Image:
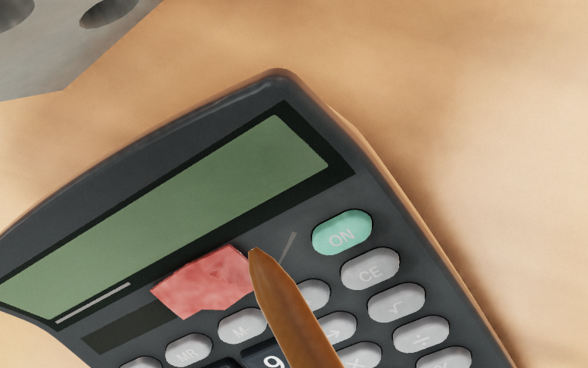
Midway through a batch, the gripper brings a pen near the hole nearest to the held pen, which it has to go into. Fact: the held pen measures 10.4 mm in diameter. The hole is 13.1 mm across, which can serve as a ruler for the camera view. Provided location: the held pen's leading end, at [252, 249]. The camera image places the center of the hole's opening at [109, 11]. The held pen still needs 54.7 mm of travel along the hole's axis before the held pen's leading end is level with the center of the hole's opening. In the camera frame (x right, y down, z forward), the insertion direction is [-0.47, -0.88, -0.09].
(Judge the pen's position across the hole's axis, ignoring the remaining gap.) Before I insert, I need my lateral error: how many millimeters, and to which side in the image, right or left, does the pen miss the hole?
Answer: 3 mm, right

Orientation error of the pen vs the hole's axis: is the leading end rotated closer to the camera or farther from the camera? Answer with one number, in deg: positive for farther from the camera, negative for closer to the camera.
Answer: 1

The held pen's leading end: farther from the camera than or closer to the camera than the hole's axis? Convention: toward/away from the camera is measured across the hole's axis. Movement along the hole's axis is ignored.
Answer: Farther

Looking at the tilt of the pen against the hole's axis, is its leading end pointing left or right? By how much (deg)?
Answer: 1 deg left
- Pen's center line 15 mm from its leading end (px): [286, 311]
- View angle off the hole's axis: 71 deg
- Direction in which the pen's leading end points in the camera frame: [-0.48, -0.88, -0.07]
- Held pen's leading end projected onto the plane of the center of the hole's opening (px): [125, 10]
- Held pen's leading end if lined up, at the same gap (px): [241, 256]
